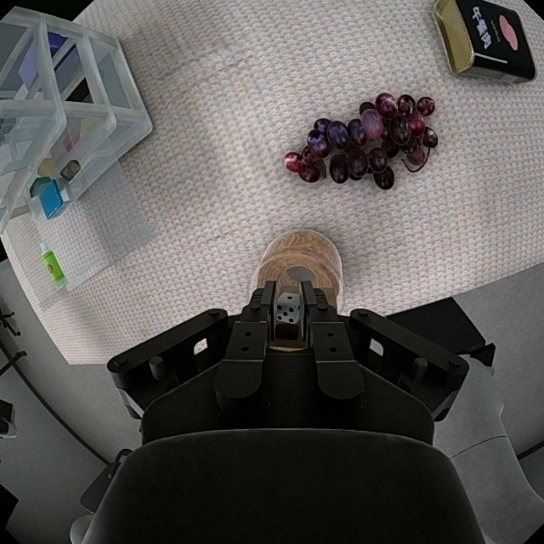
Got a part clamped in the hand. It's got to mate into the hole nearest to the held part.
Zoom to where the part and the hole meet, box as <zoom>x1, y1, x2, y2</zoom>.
<zoom>240, 270, 340, 370</zoom>
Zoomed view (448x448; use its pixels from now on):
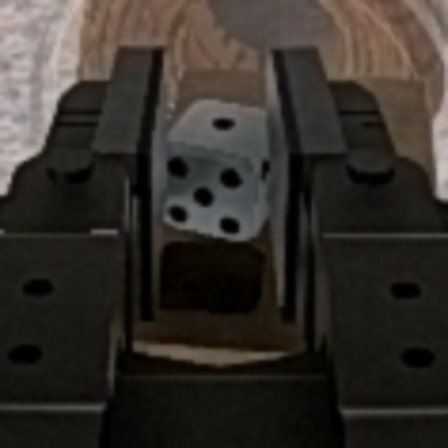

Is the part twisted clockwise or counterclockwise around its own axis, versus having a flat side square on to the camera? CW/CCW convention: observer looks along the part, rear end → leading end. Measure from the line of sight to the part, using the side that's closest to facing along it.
Clockwise

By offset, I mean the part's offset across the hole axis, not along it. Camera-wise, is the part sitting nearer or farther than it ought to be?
farther

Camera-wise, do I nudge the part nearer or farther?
nearer

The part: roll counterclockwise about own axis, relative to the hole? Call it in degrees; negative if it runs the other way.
-14.1

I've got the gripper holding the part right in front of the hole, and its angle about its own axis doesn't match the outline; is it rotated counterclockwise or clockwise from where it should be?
It's rotated 14.1° clockwise from where it should be.

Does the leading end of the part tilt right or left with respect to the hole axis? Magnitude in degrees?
Left, 0.2°

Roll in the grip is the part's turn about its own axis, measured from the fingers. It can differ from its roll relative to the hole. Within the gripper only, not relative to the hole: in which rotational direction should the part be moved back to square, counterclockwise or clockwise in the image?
Counterclockwise

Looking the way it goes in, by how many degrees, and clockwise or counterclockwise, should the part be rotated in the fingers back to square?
It should be rotated 20.9° counterclockwise back to square.

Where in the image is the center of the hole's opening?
(207, 276)

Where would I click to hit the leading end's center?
(222, 213)

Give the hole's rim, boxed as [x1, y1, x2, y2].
[142, 239, 267, 315]

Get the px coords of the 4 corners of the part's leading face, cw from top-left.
(195, 178), (283, 196), (252, 251), (158, 229)

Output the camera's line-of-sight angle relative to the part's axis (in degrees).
55.0°

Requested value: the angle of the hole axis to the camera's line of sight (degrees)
52.4°

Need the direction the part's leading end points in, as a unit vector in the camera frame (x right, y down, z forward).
[0.02, 0.91, 0.42]

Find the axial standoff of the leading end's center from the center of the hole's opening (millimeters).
4.5 mm

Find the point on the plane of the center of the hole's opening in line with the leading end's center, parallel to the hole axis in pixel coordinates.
(222, 237)

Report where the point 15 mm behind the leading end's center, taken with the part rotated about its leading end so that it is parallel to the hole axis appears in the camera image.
(223, 125)

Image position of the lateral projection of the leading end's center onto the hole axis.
(207, 251)
